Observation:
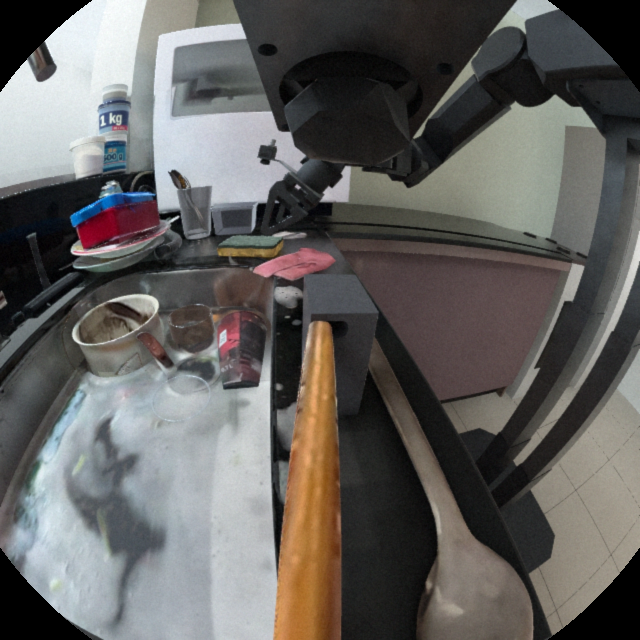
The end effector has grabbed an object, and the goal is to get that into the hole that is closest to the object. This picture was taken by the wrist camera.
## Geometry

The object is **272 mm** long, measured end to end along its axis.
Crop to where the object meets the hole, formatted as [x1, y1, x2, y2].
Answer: [260, 280, 380, 400]
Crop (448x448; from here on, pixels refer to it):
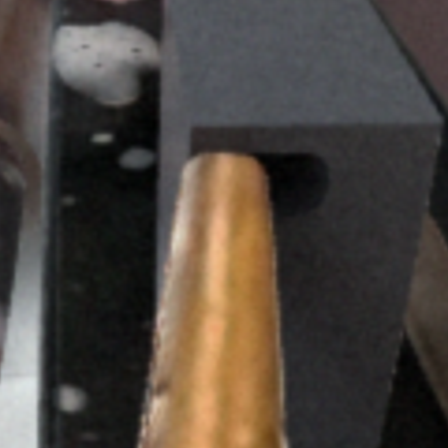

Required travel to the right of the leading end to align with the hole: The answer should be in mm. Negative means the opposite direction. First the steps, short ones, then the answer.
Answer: Leading end at (224, 177), hole at (275, 185)
Gap along the axis ≈ 1.2 mm
Pushed straight in, it lands at (223, 172)
Its miss has a component of 47.7 px to the left
Scale that way ≈ 7.57 px/mm
Offset = 47.7 / 7.57 = 6.3 mm
Final answer: 6.3

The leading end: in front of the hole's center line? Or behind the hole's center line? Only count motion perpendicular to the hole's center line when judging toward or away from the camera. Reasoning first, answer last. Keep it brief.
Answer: Leading end at (224, 177), hole at (275, 185)
Gap along the axis ≈ 1.2 mm
Pushed straight in, it lands at (223, 172)
Its miss has a component of 25.6 px toward the viewer
Scale that way ≈ 6.34 px/mm
Offset = 25.6 / 6.34 = 4.0 mm
Final answer: in front

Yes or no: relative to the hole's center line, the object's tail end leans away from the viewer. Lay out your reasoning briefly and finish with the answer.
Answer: If it were straight, the object would be seen about 33° from end-on
It's seen about 37° from end-on
Its tail end leans 37 - 33 = 4° away from the viewer, so its leading end points toward the viewer
Final answer: yes

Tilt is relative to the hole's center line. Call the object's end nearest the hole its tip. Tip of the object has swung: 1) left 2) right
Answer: 2

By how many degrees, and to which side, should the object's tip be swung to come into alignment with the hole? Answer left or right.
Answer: 9 degrees, left

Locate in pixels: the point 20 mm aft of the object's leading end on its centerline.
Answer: (220, 282)

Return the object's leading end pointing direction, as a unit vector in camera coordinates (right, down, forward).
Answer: [0.02, -0.58, 0.82]
